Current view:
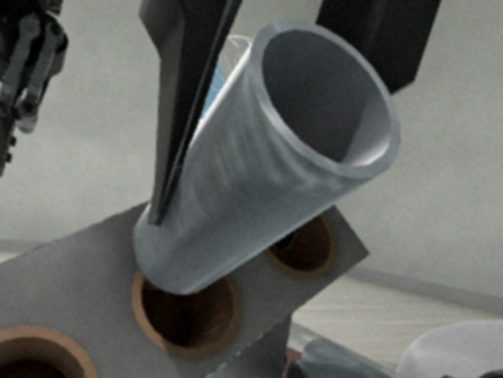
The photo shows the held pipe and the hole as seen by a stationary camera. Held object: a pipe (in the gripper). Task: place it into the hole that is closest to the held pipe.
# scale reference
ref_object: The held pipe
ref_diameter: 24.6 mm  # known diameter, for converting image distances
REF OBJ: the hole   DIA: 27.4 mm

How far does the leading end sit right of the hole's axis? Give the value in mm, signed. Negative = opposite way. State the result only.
-6.7
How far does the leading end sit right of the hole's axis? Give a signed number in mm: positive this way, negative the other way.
-6.7
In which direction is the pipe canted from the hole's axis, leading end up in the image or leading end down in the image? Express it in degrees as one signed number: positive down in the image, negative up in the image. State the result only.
-3
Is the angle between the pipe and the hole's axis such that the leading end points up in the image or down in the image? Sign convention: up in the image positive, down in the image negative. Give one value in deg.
+3
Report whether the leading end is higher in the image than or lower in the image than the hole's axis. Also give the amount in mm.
higher, 10.0 mm
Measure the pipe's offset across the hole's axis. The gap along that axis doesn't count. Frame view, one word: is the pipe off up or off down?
up
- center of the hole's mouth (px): (189, 298)
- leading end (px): (177, 248)
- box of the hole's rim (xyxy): [140, 253, 233, 348]
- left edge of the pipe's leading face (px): (130, 241)
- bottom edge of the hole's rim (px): (190, 348)
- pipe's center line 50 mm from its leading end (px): (313, 112)
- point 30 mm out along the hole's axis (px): (245, 254)
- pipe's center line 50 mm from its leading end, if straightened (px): (304, 97)
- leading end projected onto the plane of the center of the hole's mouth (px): (166, 262)
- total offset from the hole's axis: 12.0 mm
